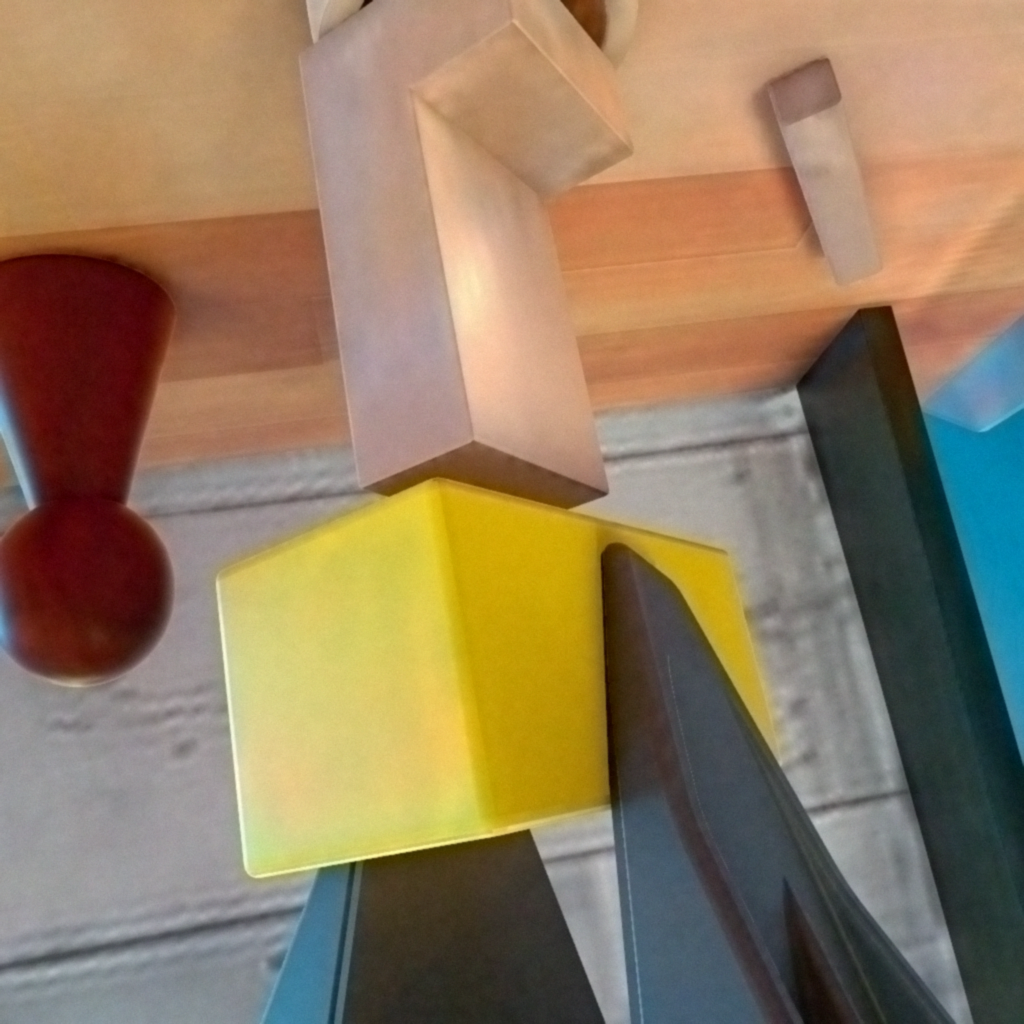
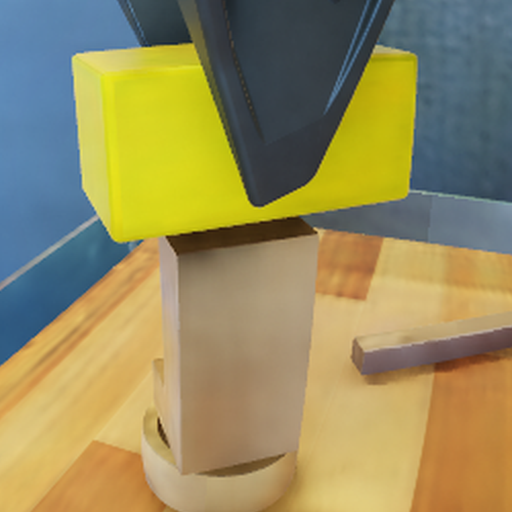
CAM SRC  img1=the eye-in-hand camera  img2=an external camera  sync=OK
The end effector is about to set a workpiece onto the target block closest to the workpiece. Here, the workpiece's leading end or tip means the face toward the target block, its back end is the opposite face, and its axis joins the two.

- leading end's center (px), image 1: (508, 557)
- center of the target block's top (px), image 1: (497, 492)
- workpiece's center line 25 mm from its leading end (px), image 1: (551, 784)
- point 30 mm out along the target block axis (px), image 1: (547, 762)
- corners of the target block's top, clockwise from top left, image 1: (358, 491), (477, 440), (617, 494), (512, 531)
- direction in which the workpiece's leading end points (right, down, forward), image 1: [-0.18, -0.94, 0.29]
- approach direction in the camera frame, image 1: [-0.18, -0.94, 0.30]
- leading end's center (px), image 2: (245, 194)
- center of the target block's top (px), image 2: (237, 228)
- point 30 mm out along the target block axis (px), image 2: (235, 78)
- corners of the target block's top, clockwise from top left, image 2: (156, 224), (288, 205), (321, 232), (177, 254)
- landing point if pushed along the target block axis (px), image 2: (245, 228)
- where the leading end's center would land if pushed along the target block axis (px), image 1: (497, 497)

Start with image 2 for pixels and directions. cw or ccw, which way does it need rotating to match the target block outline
cw

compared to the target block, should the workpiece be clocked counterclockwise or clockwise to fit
clockwise

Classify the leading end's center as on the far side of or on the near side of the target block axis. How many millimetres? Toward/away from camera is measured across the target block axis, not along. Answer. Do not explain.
near side, 0.4 mm

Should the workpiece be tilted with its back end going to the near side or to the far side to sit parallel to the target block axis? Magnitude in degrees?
0°

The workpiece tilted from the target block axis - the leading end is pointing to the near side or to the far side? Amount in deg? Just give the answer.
0°

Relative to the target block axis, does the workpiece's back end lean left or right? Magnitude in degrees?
right, 1°

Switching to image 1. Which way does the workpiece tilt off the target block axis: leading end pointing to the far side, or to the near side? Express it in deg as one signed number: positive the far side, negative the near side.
-1

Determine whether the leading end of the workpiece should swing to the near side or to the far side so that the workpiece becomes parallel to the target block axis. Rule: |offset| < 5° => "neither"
neither
